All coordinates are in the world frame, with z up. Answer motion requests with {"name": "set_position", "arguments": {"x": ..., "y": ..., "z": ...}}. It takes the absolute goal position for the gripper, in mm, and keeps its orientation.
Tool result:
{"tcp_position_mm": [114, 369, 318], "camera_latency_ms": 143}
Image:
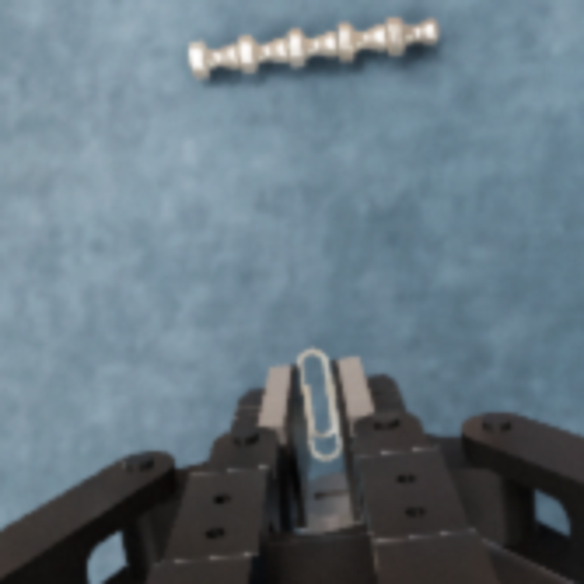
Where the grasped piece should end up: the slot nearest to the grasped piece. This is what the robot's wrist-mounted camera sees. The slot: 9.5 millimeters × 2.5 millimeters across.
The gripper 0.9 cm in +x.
{"name": "set_position", "arguments": {"x": 123, "y": 369, "z": 318}}
